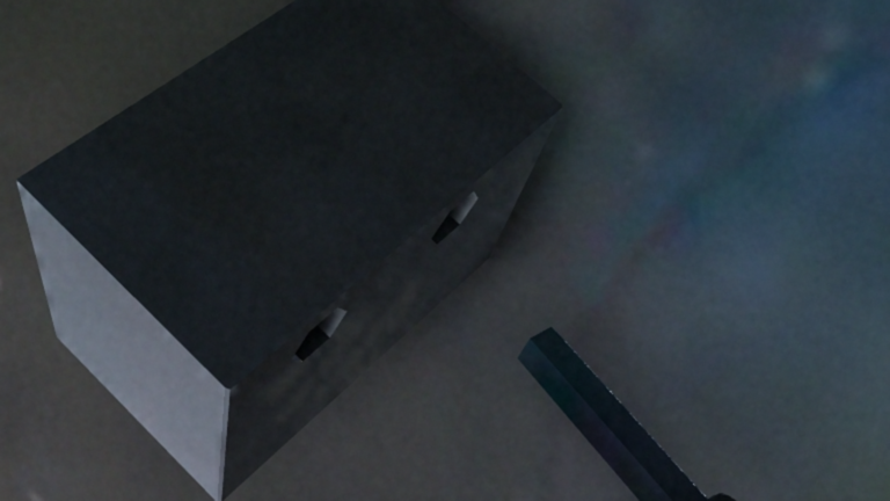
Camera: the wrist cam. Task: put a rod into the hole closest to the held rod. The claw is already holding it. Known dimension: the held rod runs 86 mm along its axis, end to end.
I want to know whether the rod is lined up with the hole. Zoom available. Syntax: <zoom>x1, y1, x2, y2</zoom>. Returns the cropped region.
<zoom>320, 81, 740, 501</zoom>
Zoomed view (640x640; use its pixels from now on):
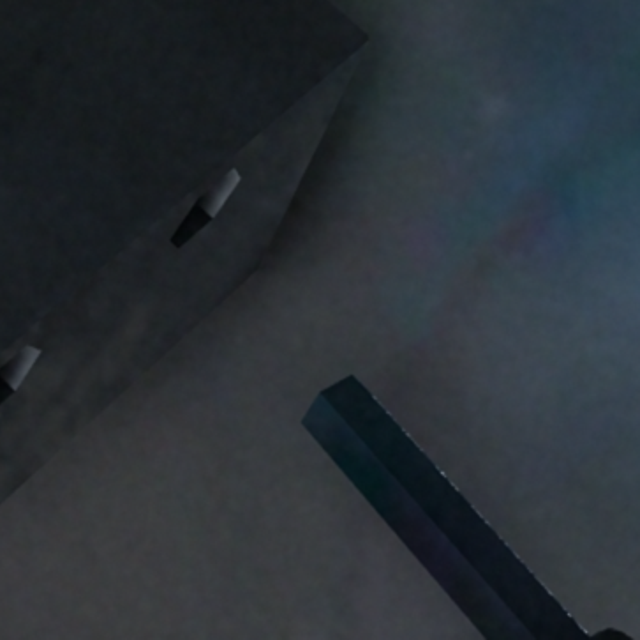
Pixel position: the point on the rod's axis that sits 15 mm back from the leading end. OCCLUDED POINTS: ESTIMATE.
[429, 513]
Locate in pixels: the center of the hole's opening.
[205, 208]
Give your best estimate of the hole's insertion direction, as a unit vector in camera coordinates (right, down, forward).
[-0.73, -0.66, 0.20]
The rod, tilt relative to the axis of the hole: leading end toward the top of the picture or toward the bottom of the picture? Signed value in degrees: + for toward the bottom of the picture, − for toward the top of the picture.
-5.6
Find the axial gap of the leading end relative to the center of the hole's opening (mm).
22
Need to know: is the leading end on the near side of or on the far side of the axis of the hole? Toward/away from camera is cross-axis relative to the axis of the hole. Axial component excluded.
far side
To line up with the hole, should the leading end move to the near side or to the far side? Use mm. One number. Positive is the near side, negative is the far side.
3
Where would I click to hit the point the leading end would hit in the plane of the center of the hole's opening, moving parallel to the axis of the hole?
[171, 257]
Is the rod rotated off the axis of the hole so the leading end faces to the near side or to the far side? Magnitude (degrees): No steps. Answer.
20.6° to the far side
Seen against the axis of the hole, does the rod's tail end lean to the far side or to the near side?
near side
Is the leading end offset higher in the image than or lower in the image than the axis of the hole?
lower
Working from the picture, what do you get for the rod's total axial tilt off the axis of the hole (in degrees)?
21.3
